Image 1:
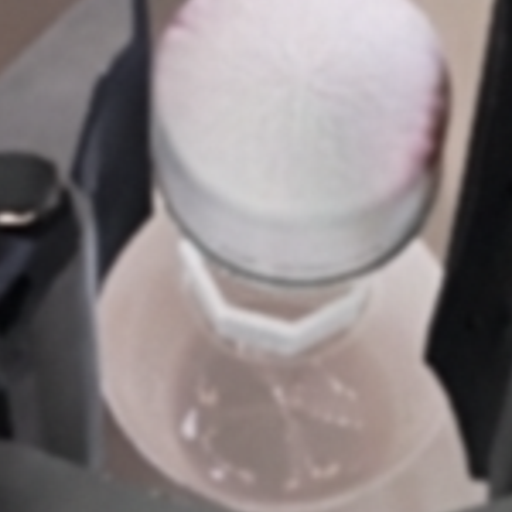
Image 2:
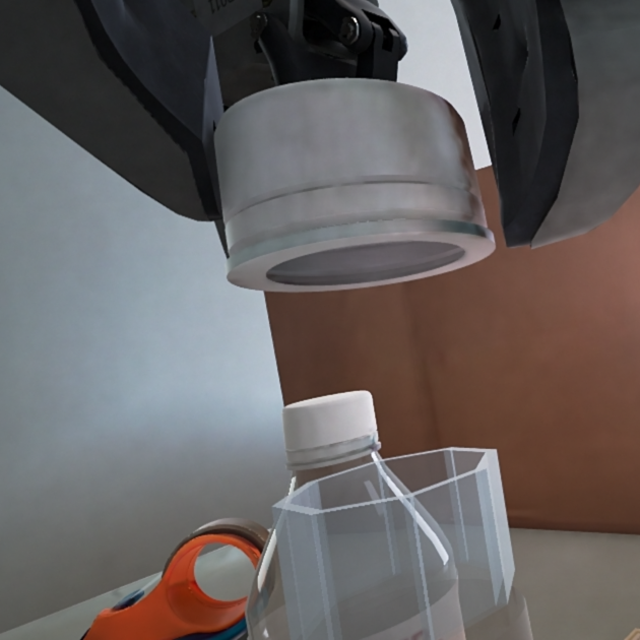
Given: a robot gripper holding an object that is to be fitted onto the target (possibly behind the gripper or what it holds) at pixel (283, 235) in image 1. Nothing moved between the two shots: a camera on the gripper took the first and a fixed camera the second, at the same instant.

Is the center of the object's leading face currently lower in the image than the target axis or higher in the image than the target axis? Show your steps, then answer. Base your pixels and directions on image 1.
Lower end at (298, 154), target at (283, 235)
Gap along the axis ≈ 27.3 mm
Pushed straight on, it lands at (290, 215)
Its miss has a component of 20.1 px up in the image
Scale that way ≈ 7.14 px/mm
Offset = 20.1 / 7.14 = 2.8 mm
Answer: higher
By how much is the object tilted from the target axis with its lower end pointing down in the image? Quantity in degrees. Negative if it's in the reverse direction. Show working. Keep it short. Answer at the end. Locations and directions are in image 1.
Lower end at (298, 154)
10 mm back along its center line: (302, 117)
If it were straight, that would be at (302, 126)
The difference has a component of 8.6 px up in the image
At about 8.68 px/mm, that's 8.6 / 8.68 = 1.0 mm
Its rear end leans asin(1.0 / 10) = 6° that way, so its lower end points down in the image
Answer: +6
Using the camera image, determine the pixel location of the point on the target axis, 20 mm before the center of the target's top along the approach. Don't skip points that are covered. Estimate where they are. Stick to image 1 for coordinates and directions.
(287, 195)
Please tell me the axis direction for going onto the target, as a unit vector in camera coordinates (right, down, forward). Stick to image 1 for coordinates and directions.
[0.05, 0.45, 0.89]
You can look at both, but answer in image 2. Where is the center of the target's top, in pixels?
(392, 475)
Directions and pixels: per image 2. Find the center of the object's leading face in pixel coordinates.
(370, 265)
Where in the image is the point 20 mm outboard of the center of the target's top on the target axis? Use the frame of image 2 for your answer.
(369, 320)
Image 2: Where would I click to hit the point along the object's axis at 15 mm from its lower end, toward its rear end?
(355, 158)
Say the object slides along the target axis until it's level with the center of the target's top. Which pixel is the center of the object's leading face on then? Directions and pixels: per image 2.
(400, 469)
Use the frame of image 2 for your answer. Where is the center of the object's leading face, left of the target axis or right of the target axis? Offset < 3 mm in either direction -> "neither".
neither
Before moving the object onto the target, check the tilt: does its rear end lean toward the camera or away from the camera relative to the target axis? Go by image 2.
away
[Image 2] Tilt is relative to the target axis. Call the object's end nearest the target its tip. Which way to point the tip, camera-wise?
Away from the camera.
